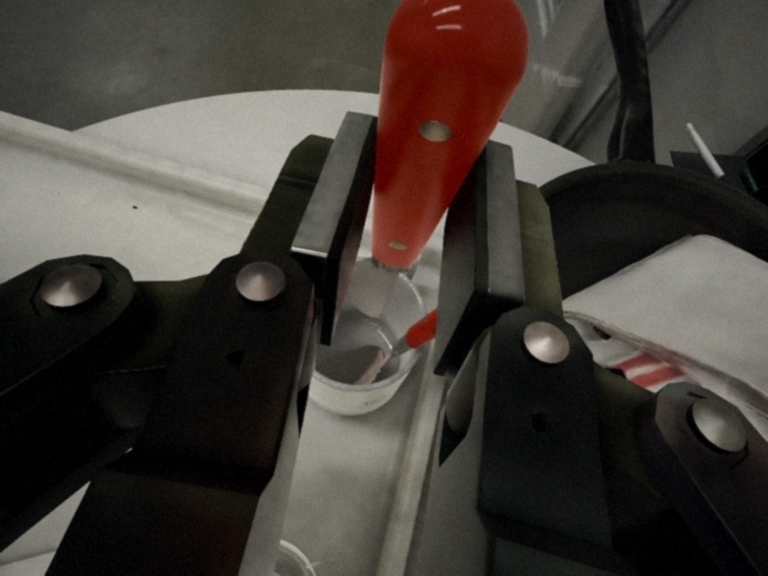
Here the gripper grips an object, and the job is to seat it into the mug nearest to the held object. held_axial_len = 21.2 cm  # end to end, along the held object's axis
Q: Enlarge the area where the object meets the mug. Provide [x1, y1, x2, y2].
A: [240, 220, 490, 470]
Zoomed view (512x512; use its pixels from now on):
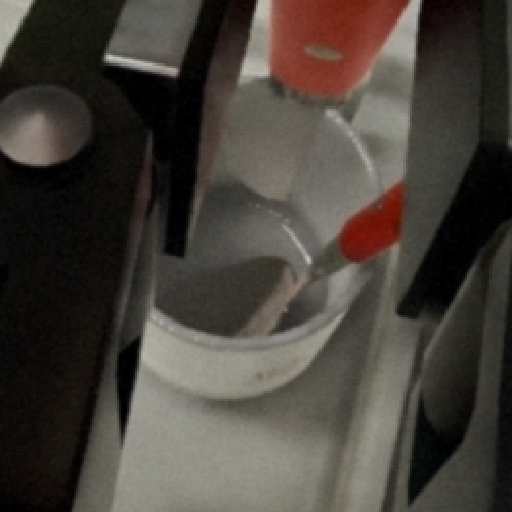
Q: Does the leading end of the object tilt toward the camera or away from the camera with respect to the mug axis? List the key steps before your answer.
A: If it were straight, the object would be seen about 20° from end-on
It's seen about 10° from end-on
Its back end leans 20 - 10 = 10° toward the camera, so its leading end points away from the camera
Final answer: away
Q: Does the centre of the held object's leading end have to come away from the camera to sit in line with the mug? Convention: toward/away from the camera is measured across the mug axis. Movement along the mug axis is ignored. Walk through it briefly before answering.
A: Leading end at (267,195), mug at (242,203)
Gap along the axis ≈ 14.4 mm
Pushed straight in, it lands at (263,212)
Its miss has a component of 4.9 px toward the camera
Scale that way ≈ 3.39 px/mm
Offset = 4.9 / 3.39 = 1.4 mm
Final answer: yes
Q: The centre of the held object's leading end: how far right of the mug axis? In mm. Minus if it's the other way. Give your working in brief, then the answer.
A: Leading end at (267,195), mug at (242,203)
Gap along the axis ≈ 14.4 mm
Pushed straight in, it lands at (263,212)
Its miss has a component of 22.0 px right
Scale that way ≈ 3.58 px/mm
Offset = 22.0 / 3.58 = 6.1 mm
Final answer: 6.1
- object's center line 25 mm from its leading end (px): (271,178)
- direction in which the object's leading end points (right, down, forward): [-0.07, 0.22, 0.97]
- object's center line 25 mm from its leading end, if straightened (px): (275,160)
